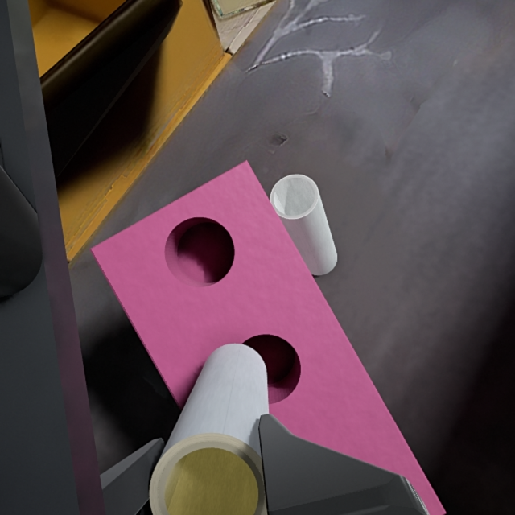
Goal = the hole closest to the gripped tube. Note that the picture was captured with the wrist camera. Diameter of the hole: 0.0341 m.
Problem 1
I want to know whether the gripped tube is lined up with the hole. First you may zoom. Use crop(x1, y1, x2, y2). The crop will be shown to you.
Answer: crop(140, 265, 390, 515)
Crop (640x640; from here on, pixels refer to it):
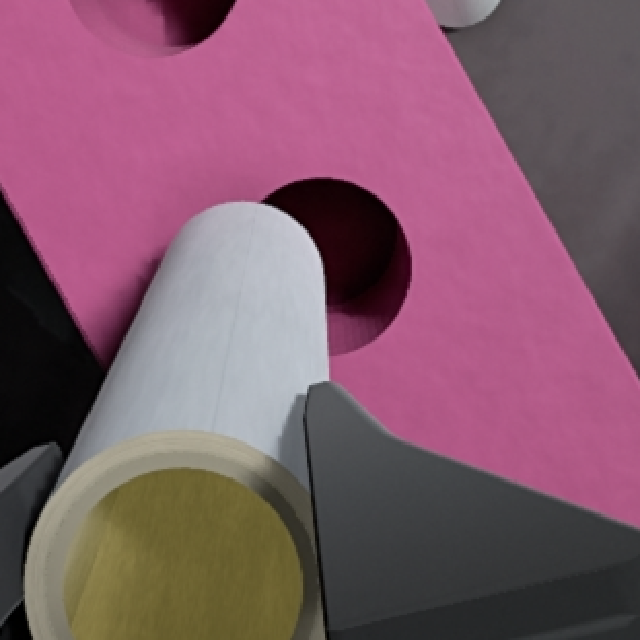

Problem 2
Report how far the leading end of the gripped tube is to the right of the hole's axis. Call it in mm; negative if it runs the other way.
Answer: -14.3

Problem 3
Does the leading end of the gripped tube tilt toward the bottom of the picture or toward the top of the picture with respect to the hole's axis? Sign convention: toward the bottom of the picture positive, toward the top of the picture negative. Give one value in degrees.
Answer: -1

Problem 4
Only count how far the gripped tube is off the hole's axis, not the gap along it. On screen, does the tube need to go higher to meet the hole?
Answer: No

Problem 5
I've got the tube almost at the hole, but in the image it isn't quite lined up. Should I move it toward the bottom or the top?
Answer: bottom
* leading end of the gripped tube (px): [242, 282]
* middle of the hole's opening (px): [321, 267]
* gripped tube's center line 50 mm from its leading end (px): [224, 374]
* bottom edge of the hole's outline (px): [321, 356]
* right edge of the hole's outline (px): [411, 267]
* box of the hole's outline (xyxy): [232, 177, 411, 356]
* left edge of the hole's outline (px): [232, 267]
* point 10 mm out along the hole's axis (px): [322, 279]

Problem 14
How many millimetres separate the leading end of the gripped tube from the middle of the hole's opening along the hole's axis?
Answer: Hard to tell from nearly end-on: probably 6 to 31 mm. A look from the side would settle it.
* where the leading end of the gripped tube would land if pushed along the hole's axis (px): [246, 263]
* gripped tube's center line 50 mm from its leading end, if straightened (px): [224, 368]
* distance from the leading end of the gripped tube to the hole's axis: 14.3 mm
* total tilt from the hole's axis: 1°
